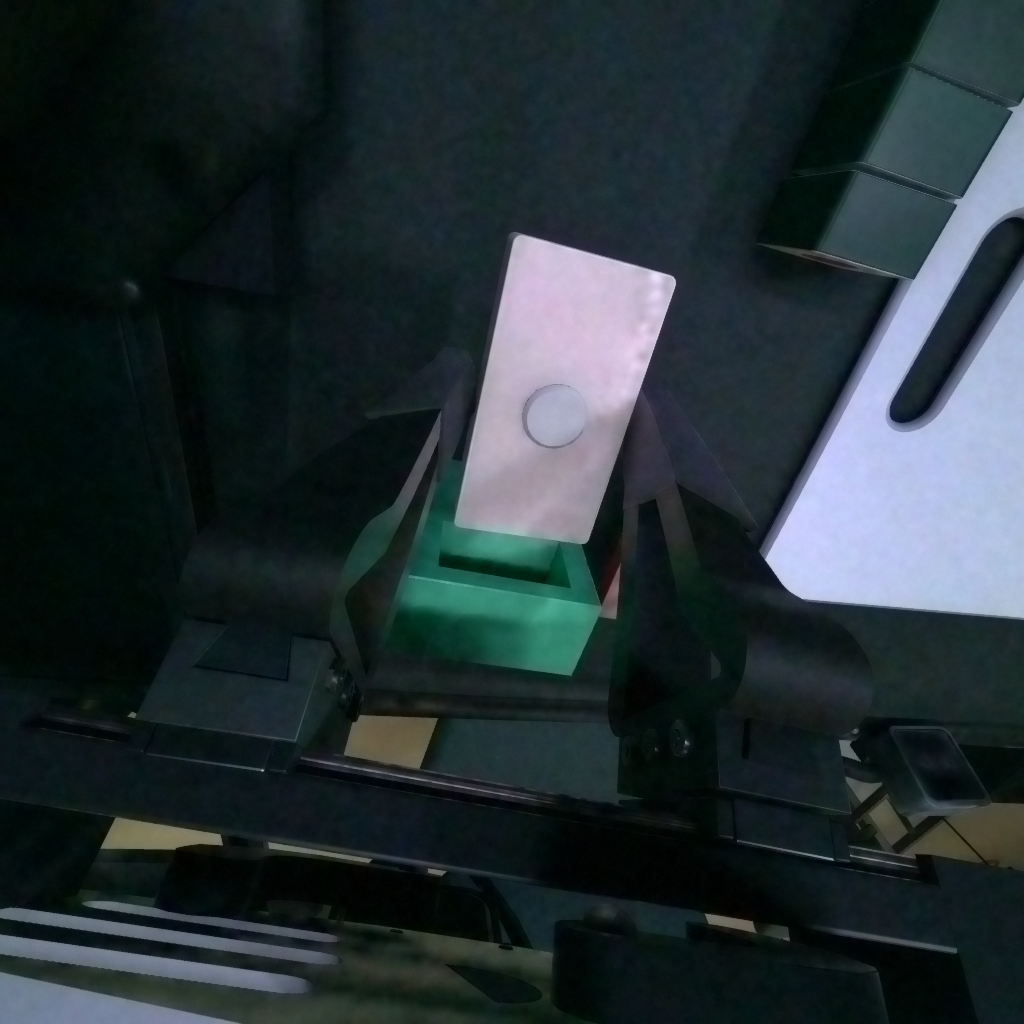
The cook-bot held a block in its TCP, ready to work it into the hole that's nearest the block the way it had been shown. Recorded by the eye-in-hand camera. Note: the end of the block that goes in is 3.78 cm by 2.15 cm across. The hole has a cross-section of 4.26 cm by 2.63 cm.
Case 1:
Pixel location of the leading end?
(516, 517)
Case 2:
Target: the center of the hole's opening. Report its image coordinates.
(504, 552)
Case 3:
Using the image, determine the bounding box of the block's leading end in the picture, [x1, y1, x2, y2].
[452, 489, 582, 548]
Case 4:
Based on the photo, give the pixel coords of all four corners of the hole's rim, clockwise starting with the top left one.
(443, 520), (559, 541), (571, 588), (438, 566)
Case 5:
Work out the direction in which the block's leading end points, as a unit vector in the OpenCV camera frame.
[-0.23, 0.84, 0.48]
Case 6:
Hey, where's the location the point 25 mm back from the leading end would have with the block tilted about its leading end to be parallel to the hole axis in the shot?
(540, 440)
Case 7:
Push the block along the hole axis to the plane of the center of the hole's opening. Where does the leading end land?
(500, 571)
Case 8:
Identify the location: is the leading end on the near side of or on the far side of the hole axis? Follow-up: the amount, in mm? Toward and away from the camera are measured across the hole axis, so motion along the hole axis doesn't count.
11 mm to the near side
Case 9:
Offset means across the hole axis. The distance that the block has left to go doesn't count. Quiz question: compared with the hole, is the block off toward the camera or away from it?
Toward it
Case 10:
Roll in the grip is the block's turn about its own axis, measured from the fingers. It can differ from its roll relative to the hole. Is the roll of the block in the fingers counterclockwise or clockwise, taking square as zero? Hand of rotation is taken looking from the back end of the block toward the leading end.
counterclockwise
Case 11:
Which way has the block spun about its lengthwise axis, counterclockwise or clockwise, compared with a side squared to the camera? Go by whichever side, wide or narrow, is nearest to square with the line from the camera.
counterclockwise
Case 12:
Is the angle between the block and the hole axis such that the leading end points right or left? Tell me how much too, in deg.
1° right
